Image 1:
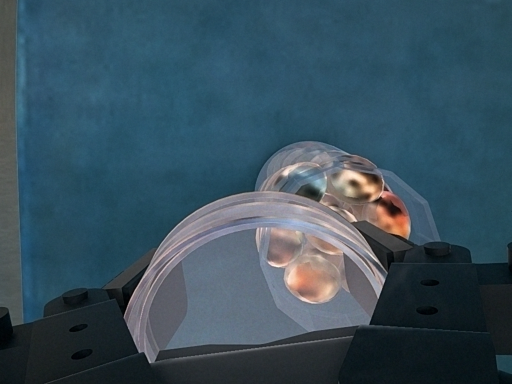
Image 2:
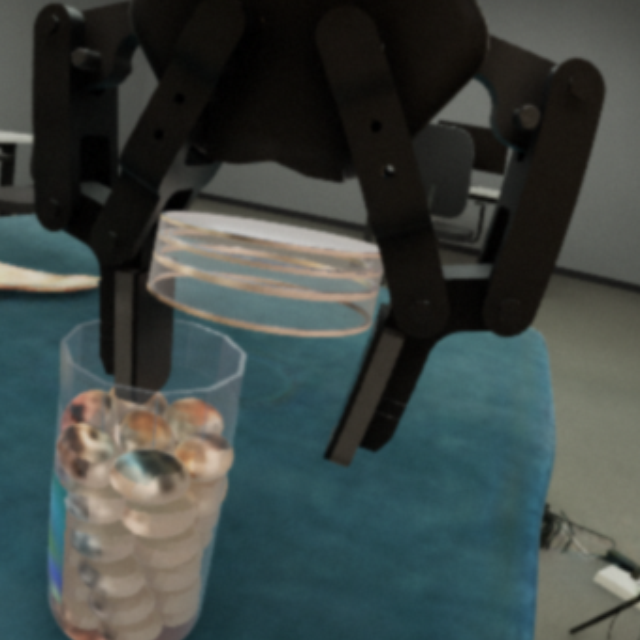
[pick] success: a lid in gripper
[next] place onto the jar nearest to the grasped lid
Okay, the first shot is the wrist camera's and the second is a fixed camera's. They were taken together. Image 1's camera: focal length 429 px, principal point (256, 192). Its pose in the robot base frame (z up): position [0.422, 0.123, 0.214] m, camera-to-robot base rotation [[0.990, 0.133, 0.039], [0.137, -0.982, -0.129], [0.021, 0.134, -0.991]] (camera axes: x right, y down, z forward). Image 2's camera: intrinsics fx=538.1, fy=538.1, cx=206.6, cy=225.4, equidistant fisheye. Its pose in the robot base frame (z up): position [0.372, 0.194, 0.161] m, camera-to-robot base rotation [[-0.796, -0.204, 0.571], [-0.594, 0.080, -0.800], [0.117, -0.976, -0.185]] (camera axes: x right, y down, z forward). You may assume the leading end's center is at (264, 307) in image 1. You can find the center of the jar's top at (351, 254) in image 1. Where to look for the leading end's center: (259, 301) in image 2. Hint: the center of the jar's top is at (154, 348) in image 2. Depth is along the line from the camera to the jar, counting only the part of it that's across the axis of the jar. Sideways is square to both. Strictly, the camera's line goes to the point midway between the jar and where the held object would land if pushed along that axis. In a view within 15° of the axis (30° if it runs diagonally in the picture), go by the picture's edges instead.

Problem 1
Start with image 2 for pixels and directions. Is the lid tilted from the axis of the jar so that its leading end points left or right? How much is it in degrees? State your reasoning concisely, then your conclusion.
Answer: Leading end at (259, 301)
10 mm back along its center line: (266, 261)
If it were straight, that would be at (265, 262)
The difference has a component of 1.5 px right
At about 4.16 px/mm, that's 1.5 / 4.16 = 0.4 mm
Its tail end leans asin(0.4 / 10) = 2° that way, so its leading end points left
Answer: Left, 2 degrees
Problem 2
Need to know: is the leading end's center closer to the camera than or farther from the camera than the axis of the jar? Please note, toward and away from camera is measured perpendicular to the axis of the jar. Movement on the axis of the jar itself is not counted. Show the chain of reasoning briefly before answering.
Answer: Image 2: leading end at (259, 301), jar at (154, 348)
Image 1: leading end at (264, 307), jar at (351, 254)
Let g be the gap along the axis, d the offset away from image 2's camera, and s the offset to the right in image 2
s ≈ 24.8 mm
In image 2 it looks 13.5 mm out along the axis: 0.91 g + 0.41 d - 0.04 s = 13.5
In image 1 it looks -3.4 mm out along the axis: 0.36 g + 0.9 d - 0.23 s = -3.4
Solving: g = 18.0 mm, d = -4.6 mm
Answer: Closer
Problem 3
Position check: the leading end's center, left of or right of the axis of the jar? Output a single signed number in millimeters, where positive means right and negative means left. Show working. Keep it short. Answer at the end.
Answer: Leading end at (259, 301), jar at (154, 348)
Gap along the axis ≈ 17.9 mm
Pushed straight on, it lands at (249, 368)
Its miss has a component of 96.8 px right
Scale that way ≈ 3.91 px/mm
Offset = 96.8 / 3.91 = 24.8 mm
Answer: 24.8
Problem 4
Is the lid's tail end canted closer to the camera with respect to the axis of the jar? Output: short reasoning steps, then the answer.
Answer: Leading end at (259, 301)
10 mm back along its center line: (266, 261)
If it were straight, that would be at (265, 262)
The difference has a component of 1.1 px farther from the camera
At about 1.07 px/mm, that's 1.1 / 1.07 = 1.0 mm
Its tail end leans asin(1.0 / 10) = 6° that way, so its leading end points closer to the camera
Answer: No
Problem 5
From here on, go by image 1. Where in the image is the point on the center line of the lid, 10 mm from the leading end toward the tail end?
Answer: (266, 331)
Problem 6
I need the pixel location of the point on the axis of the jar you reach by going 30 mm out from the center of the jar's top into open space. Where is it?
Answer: (387, 297)
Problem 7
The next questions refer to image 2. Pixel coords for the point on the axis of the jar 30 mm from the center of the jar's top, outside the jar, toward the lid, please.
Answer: (165, 237)
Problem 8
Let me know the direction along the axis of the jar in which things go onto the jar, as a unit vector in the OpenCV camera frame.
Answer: [-0.12, 0.98, 0.19]
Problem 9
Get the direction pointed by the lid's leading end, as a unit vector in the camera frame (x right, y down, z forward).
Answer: [-0.16, 0.98, 0.09]
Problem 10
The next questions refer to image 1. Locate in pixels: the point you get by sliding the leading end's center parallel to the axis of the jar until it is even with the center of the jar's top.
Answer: (261, 281)
